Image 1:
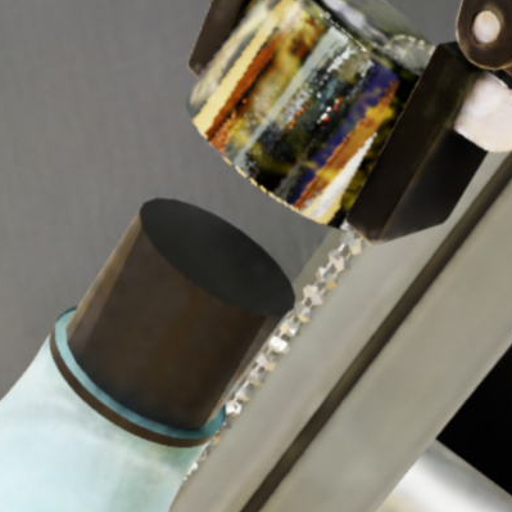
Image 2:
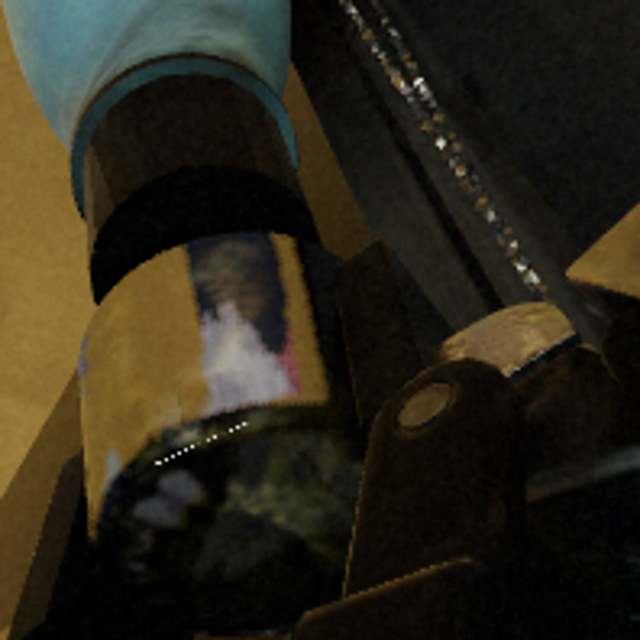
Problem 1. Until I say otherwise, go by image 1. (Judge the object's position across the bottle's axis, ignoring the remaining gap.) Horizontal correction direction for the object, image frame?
right
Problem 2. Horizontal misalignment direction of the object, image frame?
left
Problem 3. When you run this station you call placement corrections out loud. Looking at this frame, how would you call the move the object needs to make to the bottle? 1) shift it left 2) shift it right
2
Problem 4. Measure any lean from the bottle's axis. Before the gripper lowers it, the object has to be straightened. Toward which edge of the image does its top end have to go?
Left
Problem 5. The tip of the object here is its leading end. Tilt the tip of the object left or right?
Right
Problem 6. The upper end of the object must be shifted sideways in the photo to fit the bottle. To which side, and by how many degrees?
Left, 3°
